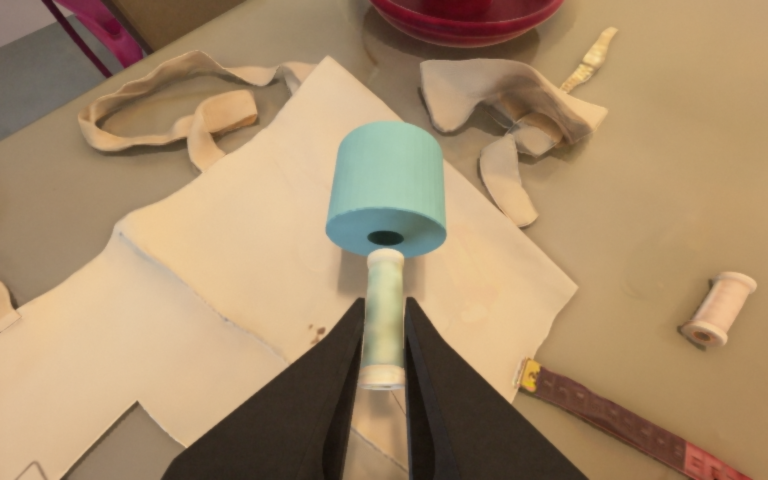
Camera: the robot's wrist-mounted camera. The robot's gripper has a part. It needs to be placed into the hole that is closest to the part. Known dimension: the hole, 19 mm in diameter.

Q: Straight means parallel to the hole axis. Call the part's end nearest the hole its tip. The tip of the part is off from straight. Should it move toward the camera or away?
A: toward
